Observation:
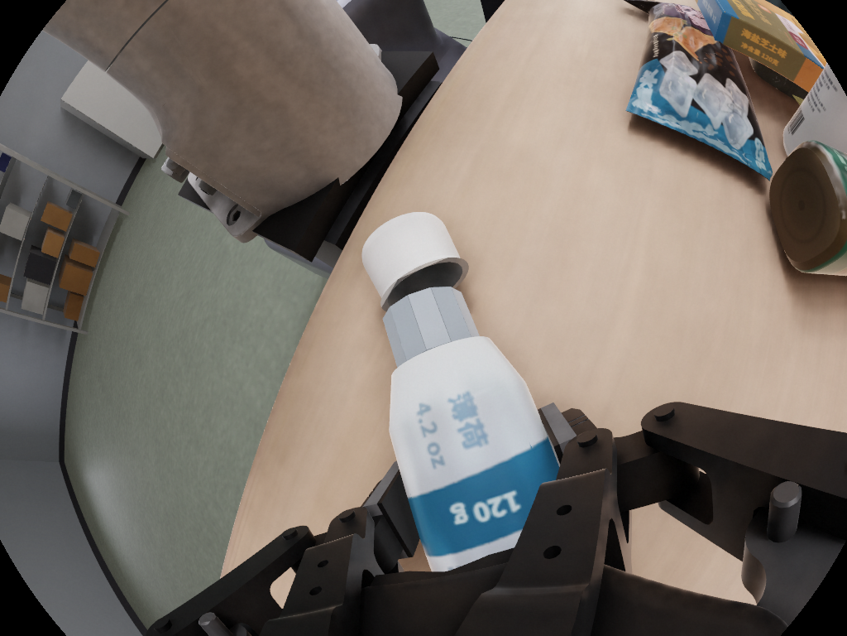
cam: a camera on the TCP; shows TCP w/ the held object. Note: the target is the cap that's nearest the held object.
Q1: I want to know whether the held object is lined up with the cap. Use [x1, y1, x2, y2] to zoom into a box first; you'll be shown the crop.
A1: [260, 170, 650, 560]
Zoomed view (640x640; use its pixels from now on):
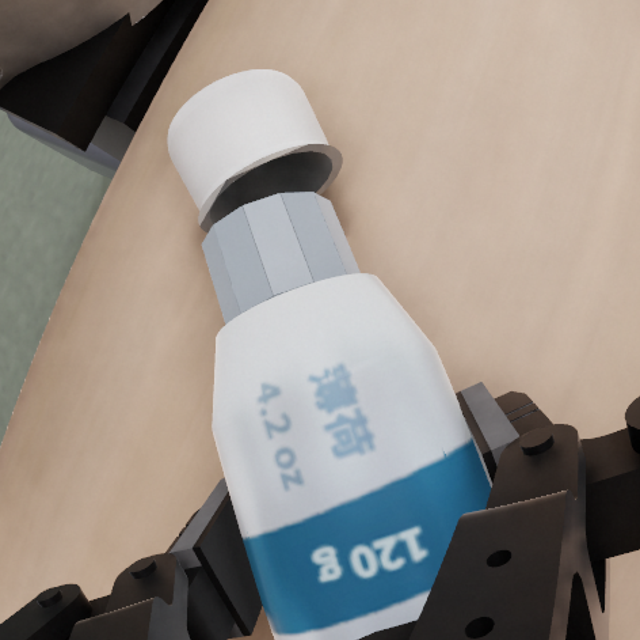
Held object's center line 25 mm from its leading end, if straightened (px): (313, 323)
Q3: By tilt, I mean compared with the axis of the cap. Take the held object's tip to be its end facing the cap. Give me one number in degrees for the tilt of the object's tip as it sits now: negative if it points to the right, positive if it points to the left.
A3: -6°
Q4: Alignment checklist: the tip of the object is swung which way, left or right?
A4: right
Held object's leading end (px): (267, 229)
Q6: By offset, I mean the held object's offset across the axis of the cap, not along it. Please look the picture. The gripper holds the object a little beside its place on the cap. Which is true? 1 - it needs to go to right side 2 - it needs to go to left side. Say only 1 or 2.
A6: 1
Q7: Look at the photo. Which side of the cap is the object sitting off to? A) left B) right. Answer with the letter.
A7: A
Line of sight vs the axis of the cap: 67°
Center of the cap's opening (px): (272, 193)
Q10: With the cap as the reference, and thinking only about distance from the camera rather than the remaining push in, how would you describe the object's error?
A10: Closer to the camera than the target
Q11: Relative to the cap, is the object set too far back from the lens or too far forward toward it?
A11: Too far forward toward the lens, 3.8 mm.
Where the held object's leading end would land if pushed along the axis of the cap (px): (251, 196)
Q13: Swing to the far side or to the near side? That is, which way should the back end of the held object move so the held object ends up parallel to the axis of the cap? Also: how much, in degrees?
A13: 5° to the far side
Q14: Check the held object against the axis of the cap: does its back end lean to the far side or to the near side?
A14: Near side
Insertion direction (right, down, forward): [-0.41, -0.85, 0.32]
